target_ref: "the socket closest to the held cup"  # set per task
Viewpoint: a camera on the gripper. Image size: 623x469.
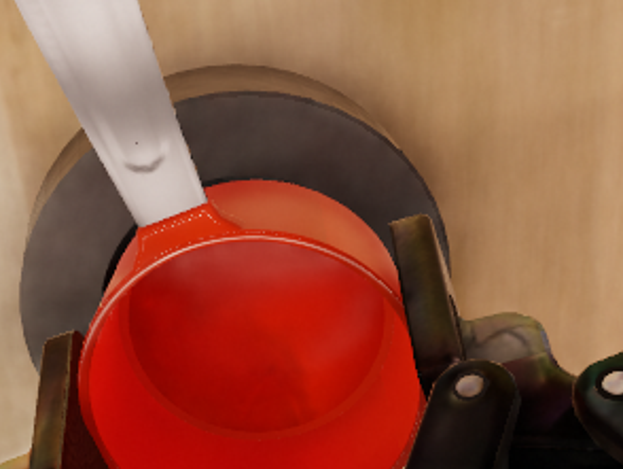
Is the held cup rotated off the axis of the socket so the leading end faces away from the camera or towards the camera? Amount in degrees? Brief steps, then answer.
If it were straight, the held cup would be seen about 30° from end-on
It's seen about 25° from end-on
Its tail end leans 30 - 25 = 5° towards the camera, so its leading end points away from the camera
=> 5° away
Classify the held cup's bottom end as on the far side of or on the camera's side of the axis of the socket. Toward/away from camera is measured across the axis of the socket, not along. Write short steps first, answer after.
Leading end at (255, 319), socket at (239, 306)
Gap along the axis ≈ 29.1 mm
Pushed straight in, it lands at (238, 258)
Its miss has a component of 46.5 px towards the camera
Scale that way ≈ 3.85 px/mm
Offset = 46.5 / 3.85 = 12.1 mm
=> camera's side
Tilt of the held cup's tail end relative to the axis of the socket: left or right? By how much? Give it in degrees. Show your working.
Leading end at (255, 319)
30 mm back along its center line: (253, 392)
If it were straight, that would be at (278, 399)
The difference has a component of 22.9 px left
At about 5.65 px/mm, that's 22.9 / 5.65 = 4.1 mm
Its tail end leans asin(4.1 / 30) = 8° that way, so its leading end points right
=> 8° left
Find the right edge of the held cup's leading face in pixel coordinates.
(401, 287)
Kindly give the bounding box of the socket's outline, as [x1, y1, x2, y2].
[101, 175, 374, 420]
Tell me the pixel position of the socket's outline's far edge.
(269, 415)
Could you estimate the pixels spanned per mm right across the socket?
4.3
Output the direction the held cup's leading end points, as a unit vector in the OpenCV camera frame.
[0.05, -0.45, 0.89]
